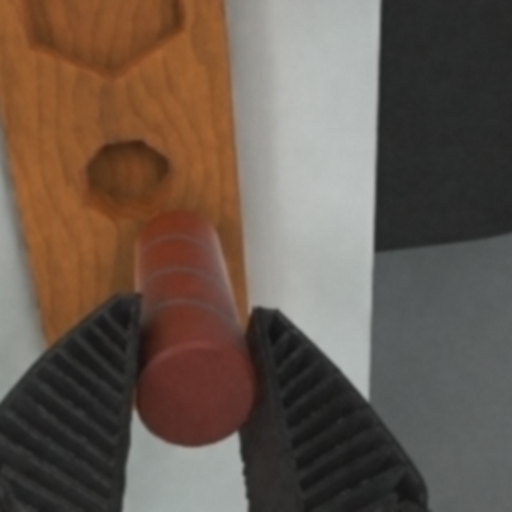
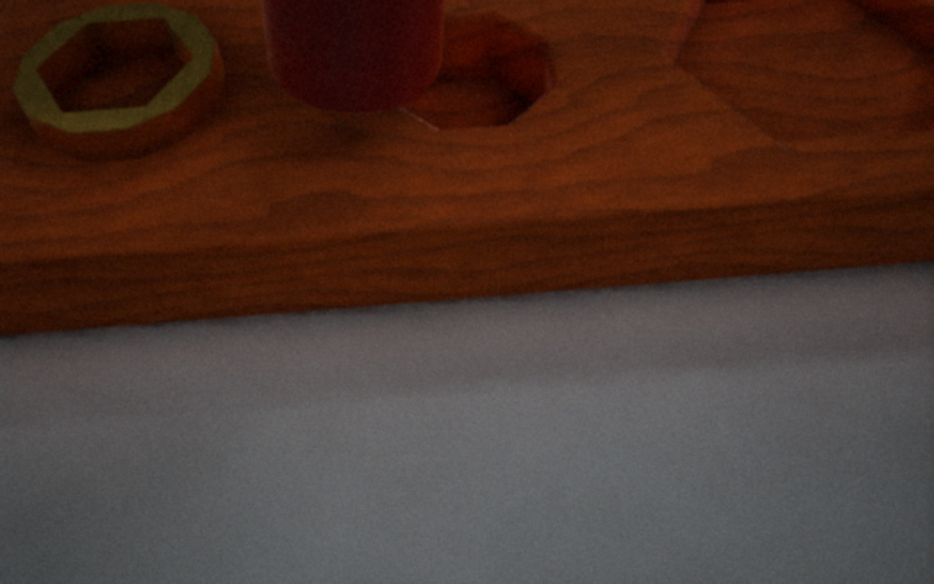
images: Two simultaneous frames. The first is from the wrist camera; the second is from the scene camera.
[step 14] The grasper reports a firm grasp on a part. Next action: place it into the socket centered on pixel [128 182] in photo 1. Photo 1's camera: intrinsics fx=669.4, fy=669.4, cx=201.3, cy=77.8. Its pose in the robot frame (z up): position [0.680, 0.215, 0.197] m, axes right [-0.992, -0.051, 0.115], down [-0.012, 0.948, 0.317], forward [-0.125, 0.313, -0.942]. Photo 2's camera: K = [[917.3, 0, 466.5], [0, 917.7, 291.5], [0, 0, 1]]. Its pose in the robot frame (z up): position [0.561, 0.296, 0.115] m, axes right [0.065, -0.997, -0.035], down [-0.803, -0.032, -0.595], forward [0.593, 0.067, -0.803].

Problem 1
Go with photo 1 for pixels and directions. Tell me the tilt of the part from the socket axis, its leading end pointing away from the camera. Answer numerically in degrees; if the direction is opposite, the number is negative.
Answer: 6
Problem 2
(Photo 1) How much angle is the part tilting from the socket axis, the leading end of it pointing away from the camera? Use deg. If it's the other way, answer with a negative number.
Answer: 6
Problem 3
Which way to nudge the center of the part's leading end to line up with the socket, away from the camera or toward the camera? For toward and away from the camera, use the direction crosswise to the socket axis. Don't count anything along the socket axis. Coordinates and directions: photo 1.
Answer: Toward
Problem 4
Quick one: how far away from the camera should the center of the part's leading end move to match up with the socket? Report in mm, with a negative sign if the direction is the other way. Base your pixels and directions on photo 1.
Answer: -15.8
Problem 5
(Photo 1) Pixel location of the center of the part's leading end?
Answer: (177, 247)
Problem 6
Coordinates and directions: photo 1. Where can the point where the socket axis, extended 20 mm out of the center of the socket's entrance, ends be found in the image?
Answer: (129, 216)
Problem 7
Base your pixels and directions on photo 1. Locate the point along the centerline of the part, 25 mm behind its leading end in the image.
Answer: (183, 293)
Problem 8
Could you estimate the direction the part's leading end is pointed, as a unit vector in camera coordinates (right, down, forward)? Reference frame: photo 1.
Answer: [-0.10, -0.21, 0.97]
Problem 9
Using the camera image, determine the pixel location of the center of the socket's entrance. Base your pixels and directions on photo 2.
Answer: (467, 67)
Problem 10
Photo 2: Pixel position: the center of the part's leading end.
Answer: (355, 60)
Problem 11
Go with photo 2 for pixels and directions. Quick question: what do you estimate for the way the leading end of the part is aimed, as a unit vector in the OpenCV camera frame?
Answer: [-0.07, 0.61, 0.79]
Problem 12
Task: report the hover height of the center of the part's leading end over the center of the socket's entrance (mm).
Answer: 12.6
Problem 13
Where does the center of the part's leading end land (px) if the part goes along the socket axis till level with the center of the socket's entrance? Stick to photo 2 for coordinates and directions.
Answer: (366, 127)
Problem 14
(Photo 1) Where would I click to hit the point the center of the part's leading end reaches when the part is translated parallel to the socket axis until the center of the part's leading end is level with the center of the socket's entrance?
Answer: (173, 224)
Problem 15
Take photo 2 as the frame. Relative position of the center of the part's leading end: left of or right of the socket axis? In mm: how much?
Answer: 16.5 mm left
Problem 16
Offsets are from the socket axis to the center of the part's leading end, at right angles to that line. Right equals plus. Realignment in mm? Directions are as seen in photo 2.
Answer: 16.5 mm
